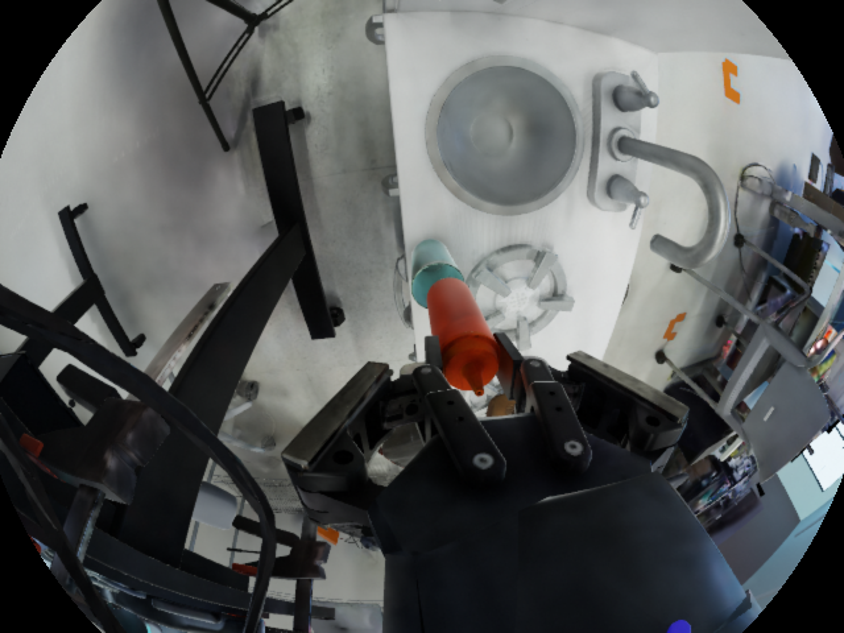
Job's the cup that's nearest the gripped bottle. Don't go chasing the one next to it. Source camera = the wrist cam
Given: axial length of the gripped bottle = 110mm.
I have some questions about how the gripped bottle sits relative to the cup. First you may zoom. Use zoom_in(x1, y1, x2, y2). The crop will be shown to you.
zoom_in(330, 230, 580, 480)
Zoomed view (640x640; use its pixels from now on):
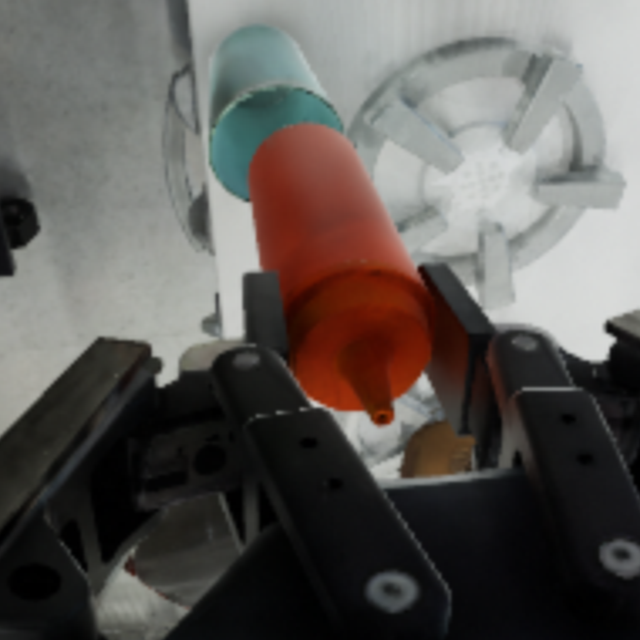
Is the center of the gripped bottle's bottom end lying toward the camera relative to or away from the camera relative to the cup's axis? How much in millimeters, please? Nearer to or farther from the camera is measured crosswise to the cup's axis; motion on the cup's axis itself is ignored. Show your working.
Leading end at (304, 175), cup at (277, 148)
Gap along the axis ≈ 34.0 mm
Pushed straight in, it lands at (288, 121)
Its miss has a component of 23.1 px toward the camera
Scale that way ≈ 2.57 px/mm
Offset = 23.1 / 2.57 = 9.0 mm
=> toward, 9.0 mm
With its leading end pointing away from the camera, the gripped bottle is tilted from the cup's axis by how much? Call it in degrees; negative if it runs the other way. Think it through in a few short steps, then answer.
If it were straight, the gripped bottle would be seen about 34° from end-on
It's seen about 25° from end-on
Its rear end leans 34 - 25 = 9° toward the camera, so its leading end points away from the camera
=> +9
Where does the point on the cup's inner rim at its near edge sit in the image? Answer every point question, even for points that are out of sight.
(261, 91)
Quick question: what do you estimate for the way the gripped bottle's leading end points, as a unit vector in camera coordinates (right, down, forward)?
[-0.05, -0.45, 0.89]
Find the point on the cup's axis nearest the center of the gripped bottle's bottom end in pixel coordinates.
(291, 205)
